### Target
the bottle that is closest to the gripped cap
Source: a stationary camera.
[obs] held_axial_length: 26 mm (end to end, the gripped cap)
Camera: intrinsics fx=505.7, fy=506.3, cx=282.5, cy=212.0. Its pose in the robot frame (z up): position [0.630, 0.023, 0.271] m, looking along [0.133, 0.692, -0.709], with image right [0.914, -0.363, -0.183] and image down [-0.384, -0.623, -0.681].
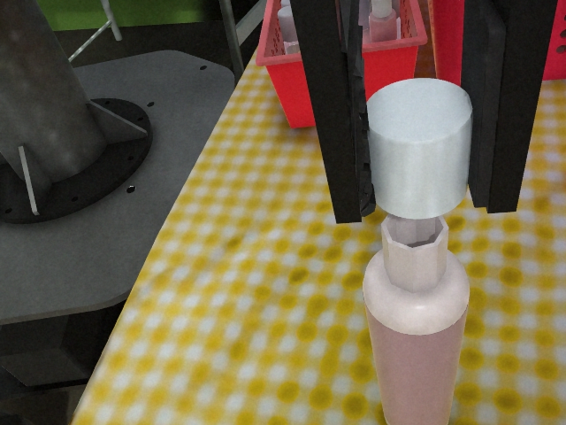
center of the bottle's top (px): (414, 226)
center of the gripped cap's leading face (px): (417, 185)
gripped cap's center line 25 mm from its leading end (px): (416, 109)
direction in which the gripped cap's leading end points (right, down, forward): [0.20, 0.68, 0.71]
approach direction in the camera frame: [0.18, 0.68, 0.71]
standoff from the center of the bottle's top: 24 mm
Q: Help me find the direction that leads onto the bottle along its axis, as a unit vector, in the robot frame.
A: [0.00, 0.00, -1.00]
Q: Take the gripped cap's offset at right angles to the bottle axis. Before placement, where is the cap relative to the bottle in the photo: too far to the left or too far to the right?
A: It's too far to the right.
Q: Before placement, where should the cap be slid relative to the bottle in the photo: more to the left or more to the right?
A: It should be slid more to the left.
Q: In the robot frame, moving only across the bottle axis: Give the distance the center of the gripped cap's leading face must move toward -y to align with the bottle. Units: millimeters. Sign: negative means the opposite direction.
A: -5
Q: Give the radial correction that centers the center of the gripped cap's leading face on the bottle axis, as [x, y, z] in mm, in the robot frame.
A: [2.3, 5.4, 0.0]
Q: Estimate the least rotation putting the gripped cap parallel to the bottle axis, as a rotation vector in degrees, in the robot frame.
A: [0, 1, 0]
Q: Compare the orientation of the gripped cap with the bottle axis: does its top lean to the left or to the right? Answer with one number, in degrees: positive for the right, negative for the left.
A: -1
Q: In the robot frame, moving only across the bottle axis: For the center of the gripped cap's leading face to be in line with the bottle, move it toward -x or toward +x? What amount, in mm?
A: +x, 2 mm
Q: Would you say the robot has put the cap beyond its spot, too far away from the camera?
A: No
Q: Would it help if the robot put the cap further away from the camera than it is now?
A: Yes
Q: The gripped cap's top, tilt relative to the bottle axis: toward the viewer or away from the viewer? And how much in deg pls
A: 0°
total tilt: 1°
